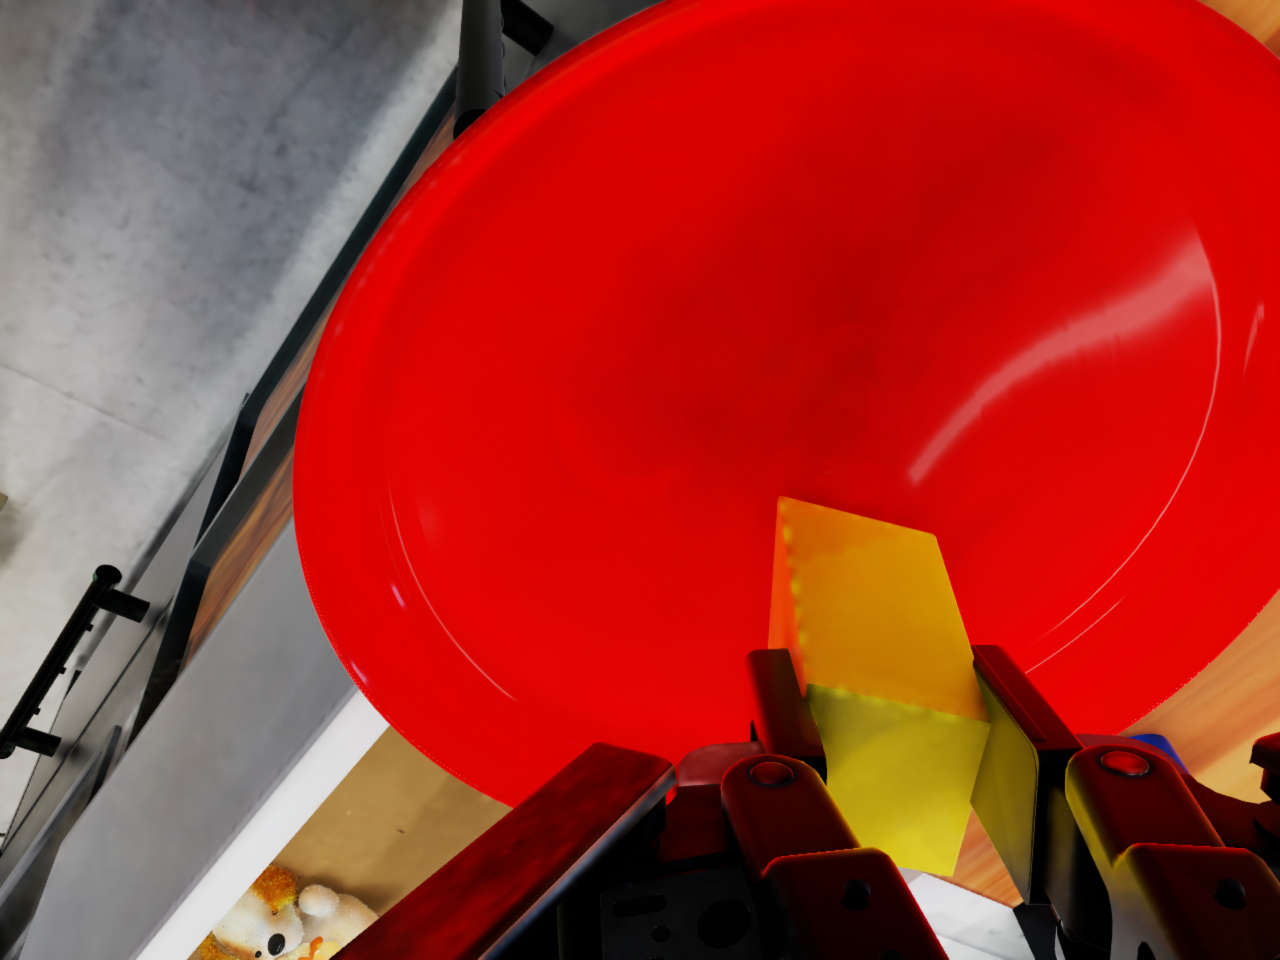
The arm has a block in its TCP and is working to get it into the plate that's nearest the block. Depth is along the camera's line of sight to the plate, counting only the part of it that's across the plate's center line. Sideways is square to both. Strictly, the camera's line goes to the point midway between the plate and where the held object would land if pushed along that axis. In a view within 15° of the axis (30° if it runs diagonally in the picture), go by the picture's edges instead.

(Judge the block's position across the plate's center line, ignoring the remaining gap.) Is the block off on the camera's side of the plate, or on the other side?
the other side
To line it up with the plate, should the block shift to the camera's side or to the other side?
the camera's side
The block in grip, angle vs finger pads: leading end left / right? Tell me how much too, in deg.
left, 0.1°
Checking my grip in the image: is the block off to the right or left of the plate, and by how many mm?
Left, 4.3 mm
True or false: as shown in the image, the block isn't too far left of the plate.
False
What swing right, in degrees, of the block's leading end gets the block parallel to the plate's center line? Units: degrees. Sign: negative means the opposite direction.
-7.4
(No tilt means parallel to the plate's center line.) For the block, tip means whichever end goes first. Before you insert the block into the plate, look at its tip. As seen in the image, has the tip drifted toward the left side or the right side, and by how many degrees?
The right side, 7.4 degrees
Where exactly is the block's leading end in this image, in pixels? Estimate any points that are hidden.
[847, 597]
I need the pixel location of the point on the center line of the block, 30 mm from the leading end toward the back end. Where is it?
[875, 735]
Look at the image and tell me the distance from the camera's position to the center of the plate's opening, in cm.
18.5 cm
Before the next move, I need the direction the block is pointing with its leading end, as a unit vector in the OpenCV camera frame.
[0.01, -0.62, 0.78]
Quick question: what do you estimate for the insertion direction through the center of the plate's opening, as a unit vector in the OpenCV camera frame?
[-0.12, -0.59, 0.80]
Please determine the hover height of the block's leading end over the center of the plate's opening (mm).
2.7 mm
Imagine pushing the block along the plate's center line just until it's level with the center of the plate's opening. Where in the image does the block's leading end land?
[843, 587]
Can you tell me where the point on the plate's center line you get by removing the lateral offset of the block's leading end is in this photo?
[850, 540]
